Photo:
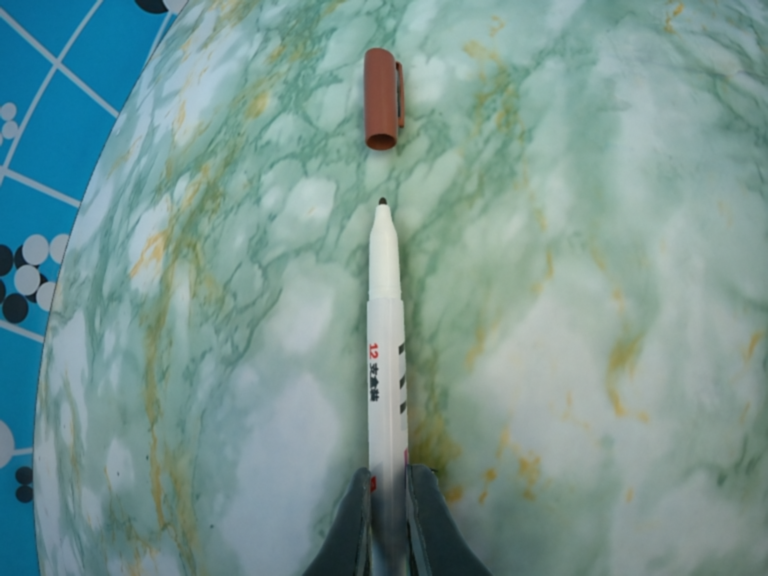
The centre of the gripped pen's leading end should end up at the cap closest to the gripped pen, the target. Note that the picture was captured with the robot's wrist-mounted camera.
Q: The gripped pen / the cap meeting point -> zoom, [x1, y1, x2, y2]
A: [250, 110, 480, 340]
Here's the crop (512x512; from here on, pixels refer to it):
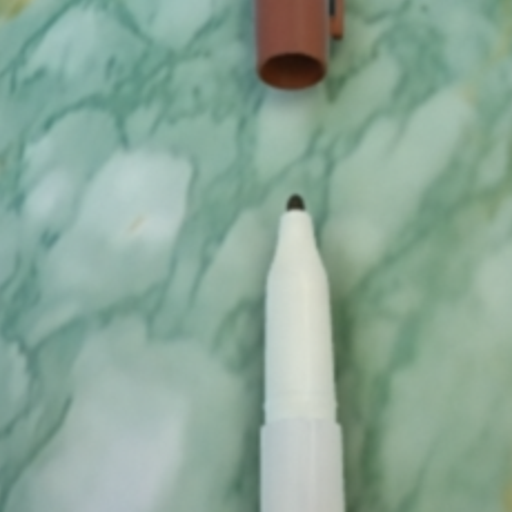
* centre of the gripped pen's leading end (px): [295, 194]
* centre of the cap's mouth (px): [292, 71]
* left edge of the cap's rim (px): [260, 72]
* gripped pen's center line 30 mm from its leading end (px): [300, 407]
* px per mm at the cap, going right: 6.8
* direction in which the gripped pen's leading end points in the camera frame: [-0.02, -0.96, 0.27]
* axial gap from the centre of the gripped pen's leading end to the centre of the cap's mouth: 21 mm
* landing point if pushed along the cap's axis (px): [293, 70]
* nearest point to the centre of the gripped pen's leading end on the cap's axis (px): [294, 196]
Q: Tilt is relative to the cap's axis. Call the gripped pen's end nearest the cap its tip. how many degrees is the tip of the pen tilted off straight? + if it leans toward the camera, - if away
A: -2.5°
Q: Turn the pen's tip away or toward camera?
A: toward
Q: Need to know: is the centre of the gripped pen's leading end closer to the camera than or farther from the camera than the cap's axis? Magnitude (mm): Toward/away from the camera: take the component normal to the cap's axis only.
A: 0 mm
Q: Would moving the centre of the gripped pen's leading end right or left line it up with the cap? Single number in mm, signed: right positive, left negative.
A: 0
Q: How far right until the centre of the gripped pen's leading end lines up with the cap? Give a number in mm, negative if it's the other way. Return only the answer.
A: 0
